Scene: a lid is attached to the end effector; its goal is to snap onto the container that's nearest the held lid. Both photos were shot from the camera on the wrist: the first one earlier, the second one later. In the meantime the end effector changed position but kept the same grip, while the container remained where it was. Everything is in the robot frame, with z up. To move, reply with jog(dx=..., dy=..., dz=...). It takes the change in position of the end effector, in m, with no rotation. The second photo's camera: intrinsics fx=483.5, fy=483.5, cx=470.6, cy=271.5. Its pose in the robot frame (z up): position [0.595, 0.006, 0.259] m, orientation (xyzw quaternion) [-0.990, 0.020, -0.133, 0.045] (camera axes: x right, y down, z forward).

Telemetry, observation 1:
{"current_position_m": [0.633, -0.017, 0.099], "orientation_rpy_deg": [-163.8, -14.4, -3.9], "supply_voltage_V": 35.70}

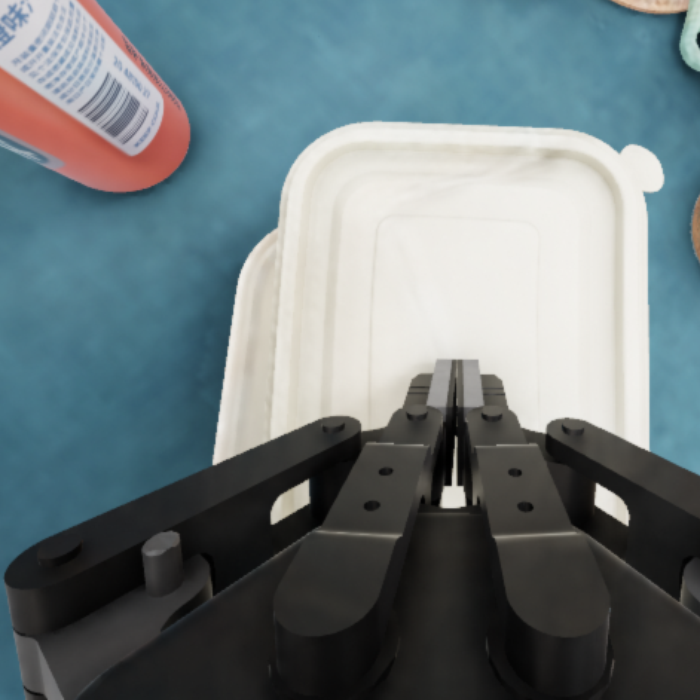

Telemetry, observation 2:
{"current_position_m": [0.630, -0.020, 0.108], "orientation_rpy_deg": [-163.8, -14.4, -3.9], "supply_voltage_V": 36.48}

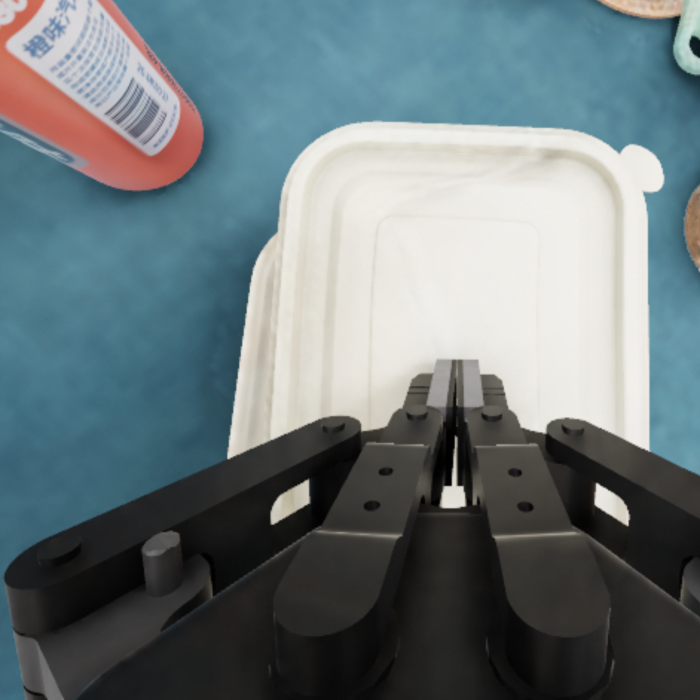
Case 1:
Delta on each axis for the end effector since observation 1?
[-0.003, -0.003, 0.009]
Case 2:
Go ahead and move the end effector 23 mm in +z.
jog(dx=0.000, dy=0.000, dz=0.023)
